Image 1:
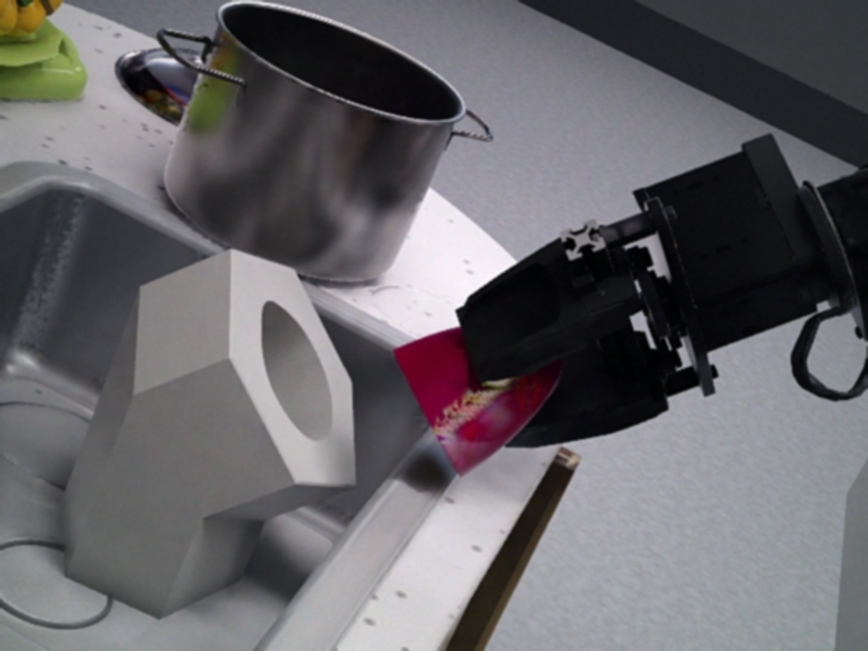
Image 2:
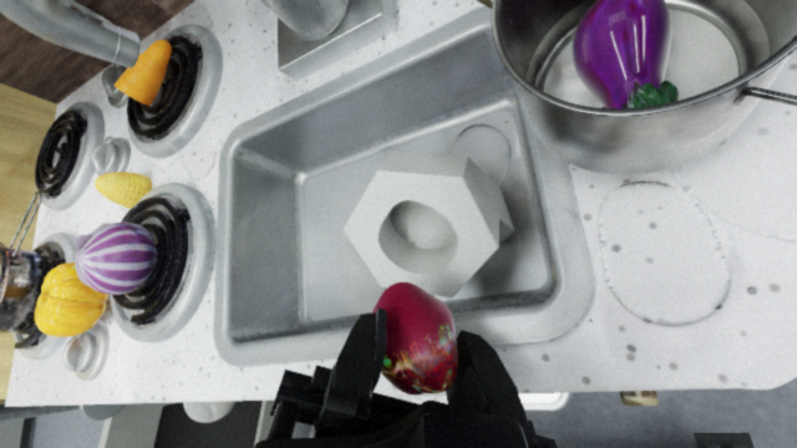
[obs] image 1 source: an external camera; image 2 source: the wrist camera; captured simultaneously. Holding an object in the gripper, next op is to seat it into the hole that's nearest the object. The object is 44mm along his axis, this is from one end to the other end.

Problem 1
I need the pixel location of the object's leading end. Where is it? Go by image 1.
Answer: (427, 414)

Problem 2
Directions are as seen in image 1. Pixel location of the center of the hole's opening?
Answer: (296, 370)

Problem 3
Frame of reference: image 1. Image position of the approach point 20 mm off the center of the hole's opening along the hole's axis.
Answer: (354, 348)

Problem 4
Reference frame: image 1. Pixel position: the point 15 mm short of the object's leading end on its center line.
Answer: (471, 390)

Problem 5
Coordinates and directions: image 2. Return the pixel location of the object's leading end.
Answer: (410, 321)

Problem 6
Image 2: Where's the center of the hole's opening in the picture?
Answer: (417, 238)

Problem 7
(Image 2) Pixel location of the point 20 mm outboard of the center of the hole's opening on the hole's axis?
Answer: (409, 259)

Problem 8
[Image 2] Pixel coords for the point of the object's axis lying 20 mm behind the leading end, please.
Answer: (413, 346)

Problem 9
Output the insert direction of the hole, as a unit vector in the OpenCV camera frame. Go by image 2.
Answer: [0.23, -0.47, 0.85]

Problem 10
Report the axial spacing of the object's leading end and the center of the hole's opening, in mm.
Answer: 35

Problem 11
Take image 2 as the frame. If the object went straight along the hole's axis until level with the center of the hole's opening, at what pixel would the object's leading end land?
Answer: (423, 278)

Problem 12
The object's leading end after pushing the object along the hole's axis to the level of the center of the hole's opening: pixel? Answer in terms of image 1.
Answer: (324, 451)

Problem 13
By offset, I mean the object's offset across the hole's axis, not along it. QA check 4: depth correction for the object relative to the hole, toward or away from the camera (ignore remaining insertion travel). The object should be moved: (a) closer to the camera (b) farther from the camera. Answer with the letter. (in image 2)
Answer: a

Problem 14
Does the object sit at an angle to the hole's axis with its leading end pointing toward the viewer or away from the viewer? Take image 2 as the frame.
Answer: Away

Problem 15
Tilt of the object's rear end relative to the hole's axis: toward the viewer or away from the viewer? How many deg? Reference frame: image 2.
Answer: 15° toward

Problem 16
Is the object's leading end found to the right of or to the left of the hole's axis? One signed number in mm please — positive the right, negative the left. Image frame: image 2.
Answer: 10

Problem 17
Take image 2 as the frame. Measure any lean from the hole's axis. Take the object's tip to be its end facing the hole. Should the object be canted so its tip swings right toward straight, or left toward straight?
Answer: Right

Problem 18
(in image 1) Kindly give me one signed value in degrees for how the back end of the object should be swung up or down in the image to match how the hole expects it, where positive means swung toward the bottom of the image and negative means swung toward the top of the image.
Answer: +8°
